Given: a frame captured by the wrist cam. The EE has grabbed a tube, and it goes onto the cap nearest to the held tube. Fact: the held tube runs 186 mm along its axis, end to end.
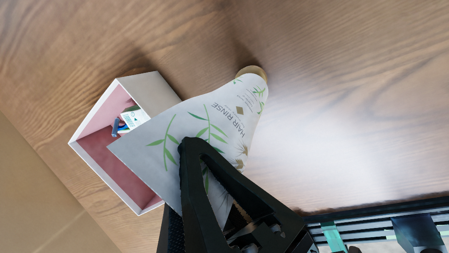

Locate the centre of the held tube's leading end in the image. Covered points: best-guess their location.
(250, 91)

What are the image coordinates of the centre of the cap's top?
(249, 83)

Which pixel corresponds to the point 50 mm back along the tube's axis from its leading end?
(239, 104)

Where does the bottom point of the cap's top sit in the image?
(249, 99)

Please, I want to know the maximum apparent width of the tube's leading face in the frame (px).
36 px

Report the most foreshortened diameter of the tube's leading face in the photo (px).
34 px

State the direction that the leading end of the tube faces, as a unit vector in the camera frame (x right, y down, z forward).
[0.35, -0.45, 0.82]

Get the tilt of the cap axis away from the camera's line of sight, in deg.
13°

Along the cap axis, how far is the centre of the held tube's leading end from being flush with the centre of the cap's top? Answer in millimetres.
Hard to tell from nearly end-on: about 3 to 31 mm. A side view would settle it.

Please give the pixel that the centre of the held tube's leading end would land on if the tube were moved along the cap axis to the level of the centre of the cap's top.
(252, 88)

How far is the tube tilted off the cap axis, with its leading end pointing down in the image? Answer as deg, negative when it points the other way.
-5

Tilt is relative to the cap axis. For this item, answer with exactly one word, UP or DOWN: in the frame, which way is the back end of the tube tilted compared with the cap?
DOWN

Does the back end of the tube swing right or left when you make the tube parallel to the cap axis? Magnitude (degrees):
right, 4°

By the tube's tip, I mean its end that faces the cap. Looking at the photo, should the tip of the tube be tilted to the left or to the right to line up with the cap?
To the left.

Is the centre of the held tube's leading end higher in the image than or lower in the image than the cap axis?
lower

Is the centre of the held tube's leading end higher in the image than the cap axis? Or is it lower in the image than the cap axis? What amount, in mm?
lower, 6.4 mm
